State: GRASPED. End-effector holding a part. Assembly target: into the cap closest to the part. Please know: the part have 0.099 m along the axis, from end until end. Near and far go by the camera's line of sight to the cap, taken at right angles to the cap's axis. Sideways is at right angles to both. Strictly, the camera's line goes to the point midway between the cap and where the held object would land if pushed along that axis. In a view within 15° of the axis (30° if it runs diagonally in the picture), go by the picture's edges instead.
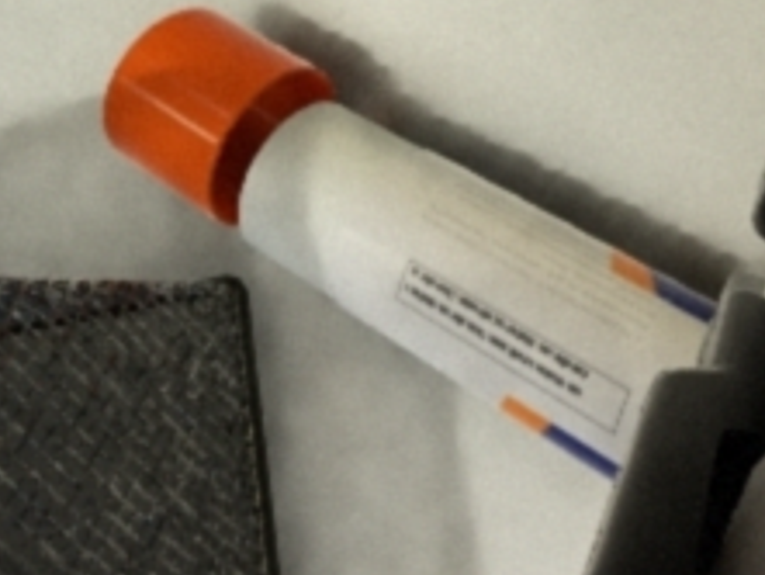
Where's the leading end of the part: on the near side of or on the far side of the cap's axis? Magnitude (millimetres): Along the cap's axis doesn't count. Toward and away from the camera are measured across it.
2 mm to the far side

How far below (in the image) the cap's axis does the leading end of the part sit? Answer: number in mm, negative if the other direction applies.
2

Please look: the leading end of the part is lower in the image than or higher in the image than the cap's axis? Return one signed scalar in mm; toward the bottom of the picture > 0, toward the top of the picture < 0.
2

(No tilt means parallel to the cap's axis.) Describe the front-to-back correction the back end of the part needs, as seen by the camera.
Leaning away from the camera

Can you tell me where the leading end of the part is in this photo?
[300, 176]

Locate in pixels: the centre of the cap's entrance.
[276, 147]

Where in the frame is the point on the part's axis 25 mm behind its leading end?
[421, 247]

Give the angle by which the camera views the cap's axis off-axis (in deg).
57

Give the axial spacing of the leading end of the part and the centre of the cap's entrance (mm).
5

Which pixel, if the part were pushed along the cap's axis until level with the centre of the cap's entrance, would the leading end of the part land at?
[277, 161]
